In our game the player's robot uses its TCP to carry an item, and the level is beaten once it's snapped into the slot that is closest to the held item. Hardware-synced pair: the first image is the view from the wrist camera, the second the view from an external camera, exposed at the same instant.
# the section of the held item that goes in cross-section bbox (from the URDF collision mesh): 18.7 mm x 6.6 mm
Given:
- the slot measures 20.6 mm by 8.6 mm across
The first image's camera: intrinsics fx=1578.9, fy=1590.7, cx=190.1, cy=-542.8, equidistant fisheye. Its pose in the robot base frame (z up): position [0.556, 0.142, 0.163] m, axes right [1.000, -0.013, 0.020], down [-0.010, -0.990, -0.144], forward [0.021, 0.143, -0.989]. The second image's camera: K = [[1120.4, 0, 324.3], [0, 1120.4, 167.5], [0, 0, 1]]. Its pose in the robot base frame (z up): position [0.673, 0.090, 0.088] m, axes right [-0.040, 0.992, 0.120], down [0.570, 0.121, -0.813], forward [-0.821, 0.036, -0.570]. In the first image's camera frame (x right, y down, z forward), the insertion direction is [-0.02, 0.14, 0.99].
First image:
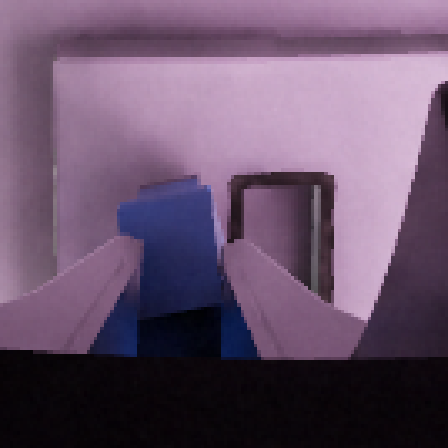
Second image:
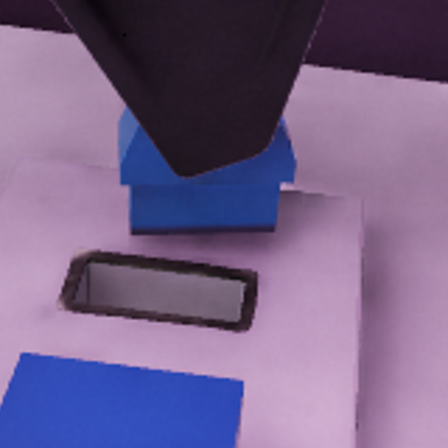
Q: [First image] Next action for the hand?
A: Turn the item 13.5° clockwise, as seen from its tail end. Move the item 9.6 mm to the right and 4.6 mm away from the viewer. Then push it straight in.
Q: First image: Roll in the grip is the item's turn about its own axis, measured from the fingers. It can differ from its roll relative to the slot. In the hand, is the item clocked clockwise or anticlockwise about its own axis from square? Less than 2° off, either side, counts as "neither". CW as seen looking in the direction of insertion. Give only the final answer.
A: anticlockwise
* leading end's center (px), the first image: (189, 257)
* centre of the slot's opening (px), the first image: (281, 271)
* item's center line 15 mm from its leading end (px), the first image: (188, 310)
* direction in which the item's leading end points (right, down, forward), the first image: [0.00, 0.14, 0.99]
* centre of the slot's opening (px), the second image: (161, 289)
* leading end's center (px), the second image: (201, 218)
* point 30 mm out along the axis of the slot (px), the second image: (171, 82)
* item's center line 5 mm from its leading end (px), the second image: (203, 187)
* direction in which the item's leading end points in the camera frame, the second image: [-0.11, 0.83, 0.55]
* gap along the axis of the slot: 3.8 mm
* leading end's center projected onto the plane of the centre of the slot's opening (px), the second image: (199, 241)
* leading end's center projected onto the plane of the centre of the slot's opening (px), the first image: (188, 245)
